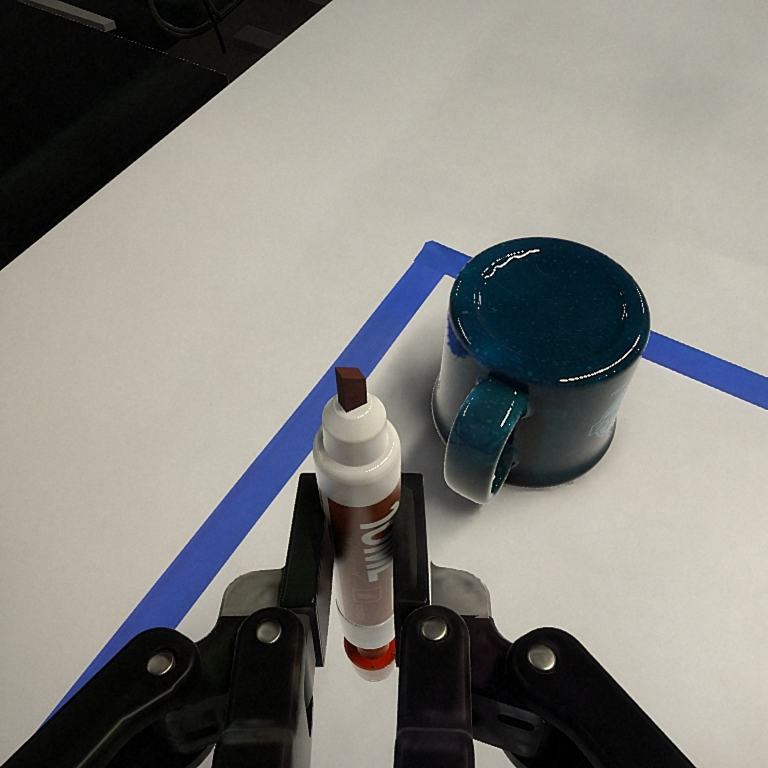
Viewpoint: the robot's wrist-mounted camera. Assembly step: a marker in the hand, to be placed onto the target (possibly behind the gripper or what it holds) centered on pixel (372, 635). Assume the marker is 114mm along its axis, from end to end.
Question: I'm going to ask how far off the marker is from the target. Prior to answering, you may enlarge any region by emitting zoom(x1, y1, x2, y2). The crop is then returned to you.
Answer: zoom(270, 540, 440, 710)
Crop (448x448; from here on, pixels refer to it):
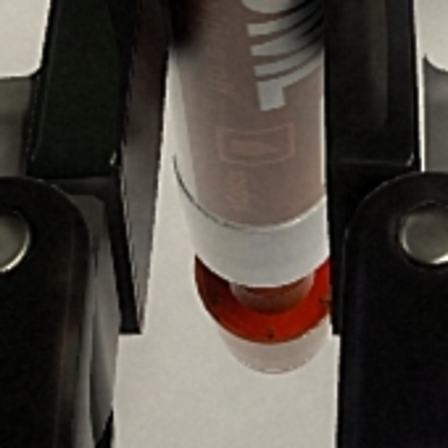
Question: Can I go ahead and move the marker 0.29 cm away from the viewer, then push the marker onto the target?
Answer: Not yet. Tilt the marker's back end 3° toward the viewer, pivoting on its lower end. Then make that move, and push it straight on.
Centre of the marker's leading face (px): (264, 207)
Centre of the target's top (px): (269, 250)
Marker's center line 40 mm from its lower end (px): (251, 46)
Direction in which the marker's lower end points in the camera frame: [0.02, 0.62, 0.78]
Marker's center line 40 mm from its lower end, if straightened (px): (252, 64)
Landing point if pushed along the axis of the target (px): (269, 274)
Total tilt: 3°
